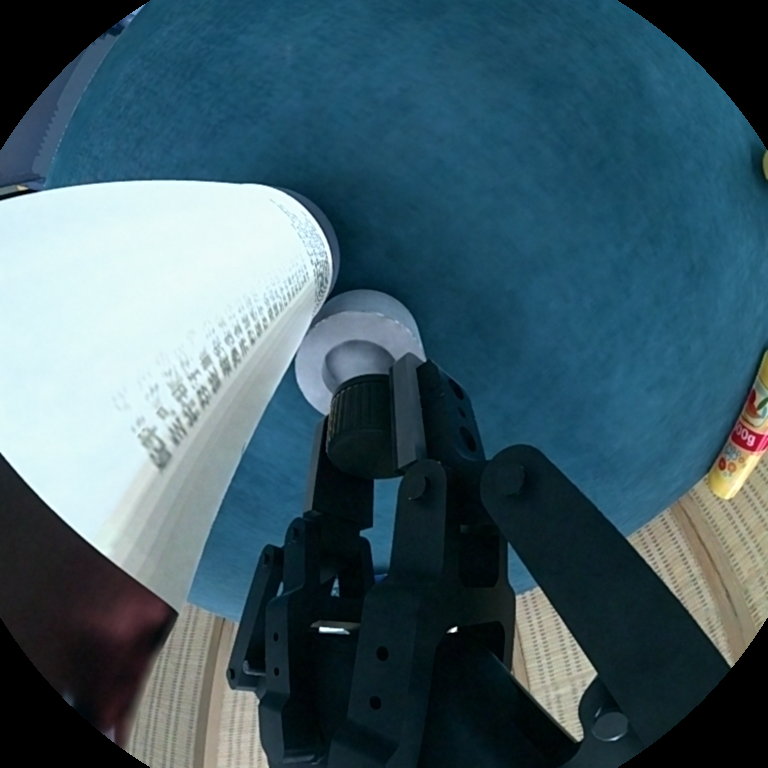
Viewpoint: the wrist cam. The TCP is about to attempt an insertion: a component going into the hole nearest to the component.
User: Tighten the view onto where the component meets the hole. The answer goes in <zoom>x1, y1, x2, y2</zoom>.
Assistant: <zoom>220, 280, 460, 520</zoom>
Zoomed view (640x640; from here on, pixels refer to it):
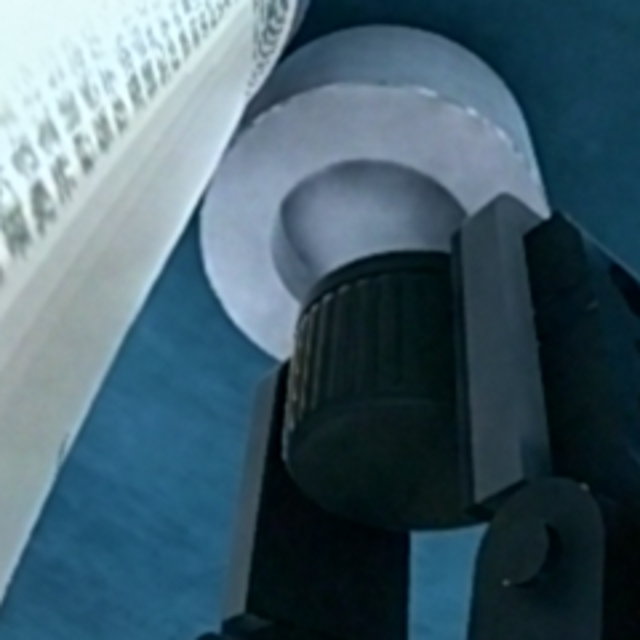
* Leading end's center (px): (420, 338)
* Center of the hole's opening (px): (373, 252)
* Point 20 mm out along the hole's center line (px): (364, 328)
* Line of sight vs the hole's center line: 31°
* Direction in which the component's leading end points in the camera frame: [-0.02, -0.70, 0.71]
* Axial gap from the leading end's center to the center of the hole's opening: 28.2 mm
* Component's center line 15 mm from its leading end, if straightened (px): (418, 420)
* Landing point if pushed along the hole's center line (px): (422, 226)

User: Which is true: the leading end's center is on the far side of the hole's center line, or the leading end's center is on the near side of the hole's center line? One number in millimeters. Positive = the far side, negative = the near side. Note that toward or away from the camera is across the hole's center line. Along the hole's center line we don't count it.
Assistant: -5.2

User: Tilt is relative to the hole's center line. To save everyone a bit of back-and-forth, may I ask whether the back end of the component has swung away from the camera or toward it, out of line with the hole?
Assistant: Away

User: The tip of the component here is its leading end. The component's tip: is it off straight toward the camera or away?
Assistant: Toward, by 12°.

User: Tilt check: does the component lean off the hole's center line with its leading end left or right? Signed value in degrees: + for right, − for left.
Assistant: -2
